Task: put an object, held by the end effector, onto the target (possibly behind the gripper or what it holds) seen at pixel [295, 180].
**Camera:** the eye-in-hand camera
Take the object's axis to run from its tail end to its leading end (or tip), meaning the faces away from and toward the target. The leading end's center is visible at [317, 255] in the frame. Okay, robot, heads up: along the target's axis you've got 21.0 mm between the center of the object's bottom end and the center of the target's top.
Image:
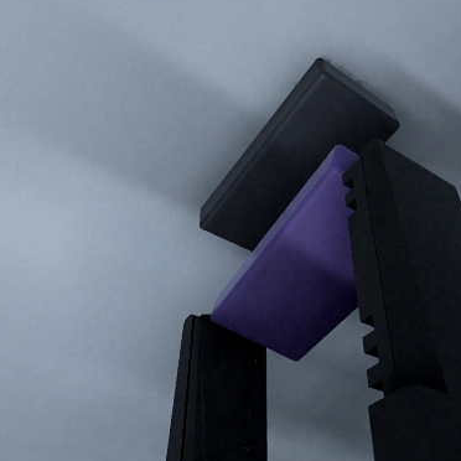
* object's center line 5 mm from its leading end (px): [313, 275]
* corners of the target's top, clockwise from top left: [322, 69], [404, 126], [274, 264], [196, 229]
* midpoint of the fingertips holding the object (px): [301, 265]
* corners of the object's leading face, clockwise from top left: [338, 139], [441, 205], [302, 337], [216, 295]
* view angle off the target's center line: 37 deg
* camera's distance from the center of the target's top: 11.5 cm
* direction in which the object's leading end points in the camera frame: [0.12, -0.68, 0.72]
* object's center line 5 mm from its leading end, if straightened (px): [320, 275]
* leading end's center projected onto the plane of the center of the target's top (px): [305, 183]
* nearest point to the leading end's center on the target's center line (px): [305, 252]
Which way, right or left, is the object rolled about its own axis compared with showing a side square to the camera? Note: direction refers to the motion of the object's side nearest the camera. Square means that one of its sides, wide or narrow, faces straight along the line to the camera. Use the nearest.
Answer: right
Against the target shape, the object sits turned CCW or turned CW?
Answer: CCW
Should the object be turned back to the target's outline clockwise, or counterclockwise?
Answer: clockwise
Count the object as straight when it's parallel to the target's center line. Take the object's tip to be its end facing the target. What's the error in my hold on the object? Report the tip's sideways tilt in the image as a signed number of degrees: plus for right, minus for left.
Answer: 14°
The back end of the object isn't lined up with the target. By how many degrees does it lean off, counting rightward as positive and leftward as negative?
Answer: -14°
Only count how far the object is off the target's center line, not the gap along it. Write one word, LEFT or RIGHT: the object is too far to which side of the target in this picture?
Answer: RIGHT
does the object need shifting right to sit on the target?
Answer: no
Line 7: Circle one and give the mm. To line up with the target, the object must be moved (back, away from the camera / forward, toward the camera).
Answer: Forward, toward the camera, 1.0 mm
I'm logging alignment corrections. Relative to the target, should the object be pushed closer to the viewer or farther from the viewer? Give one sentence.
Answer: It should be pushed closer to the viewer.
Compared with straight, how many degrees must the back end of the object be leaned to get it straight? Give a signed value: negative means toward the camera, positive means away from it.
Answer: +3°
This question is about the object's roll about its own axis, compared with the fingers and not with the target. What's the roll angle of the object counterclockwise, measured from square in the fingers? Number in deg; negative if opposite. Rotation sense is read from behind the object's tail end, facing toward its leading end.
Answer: 6
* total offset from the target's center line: 0.0023 m
